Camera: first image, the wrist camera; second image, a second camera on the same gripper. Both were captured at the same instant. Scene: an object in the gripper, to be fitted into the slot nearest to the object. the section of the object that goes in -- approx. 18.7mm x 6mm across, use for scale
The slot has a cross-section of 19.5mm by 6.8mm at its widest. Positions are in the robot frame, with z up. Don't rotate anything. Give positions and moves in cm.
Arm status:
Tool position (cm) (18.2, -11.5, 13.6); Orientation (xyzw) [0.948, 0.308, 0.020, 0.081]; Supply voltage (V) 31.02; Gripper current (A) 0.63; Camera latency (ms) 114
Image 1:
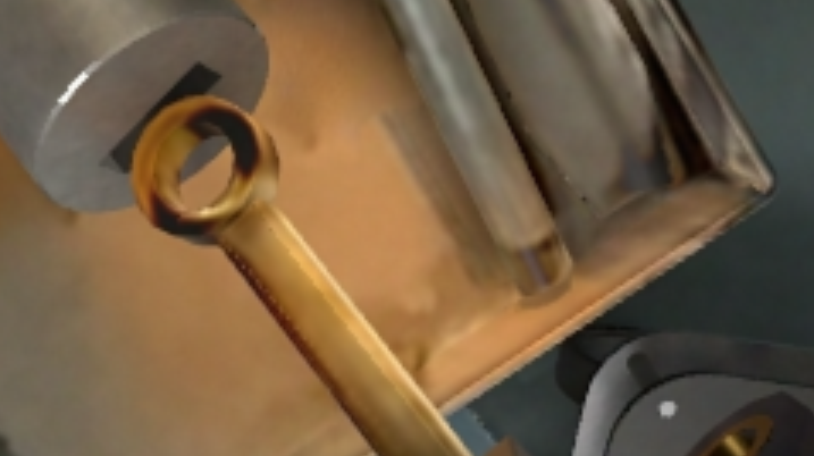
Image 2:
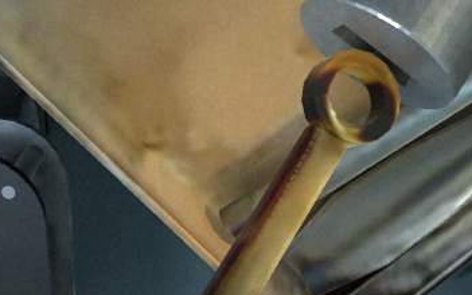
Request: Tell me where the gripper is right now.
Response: (18.2, -11.5, 13.6)
